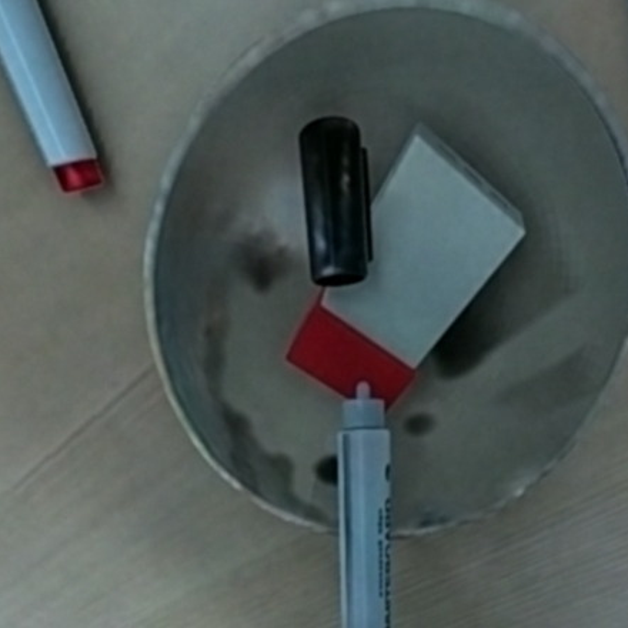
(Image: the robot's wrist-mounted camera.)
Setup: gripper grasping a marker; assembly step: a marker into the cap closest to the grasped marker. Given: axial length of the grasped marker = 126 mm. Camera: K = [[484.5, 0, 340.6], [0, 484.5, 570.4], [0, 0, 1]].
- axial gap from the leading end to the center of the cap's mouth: 24.8 mm
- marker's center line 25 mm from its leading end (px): (364, 473)

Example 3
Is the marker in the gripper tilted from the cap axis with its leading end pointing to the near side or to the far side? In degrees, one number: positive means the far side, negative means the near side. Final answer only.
7
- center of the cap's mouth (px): (339, 280)
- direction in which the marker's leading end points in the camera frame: [-0.02, -0.98, -0.22]
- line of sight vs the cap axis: 78°
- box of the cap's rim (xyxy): [315, 274, 364, 286]
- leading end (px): (363, 381)

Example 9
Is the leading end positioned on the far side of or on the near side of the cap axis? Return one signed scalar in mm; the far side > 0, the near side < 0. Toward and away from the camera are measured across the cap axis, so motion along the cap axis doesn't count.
1.8

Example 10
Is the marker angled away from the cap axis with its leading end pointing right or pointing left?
right

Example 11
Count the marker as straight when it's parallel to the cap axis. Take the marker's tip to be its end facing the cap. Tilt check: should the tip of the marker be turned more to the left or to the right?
left
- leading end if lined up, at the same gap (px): (347, 383)
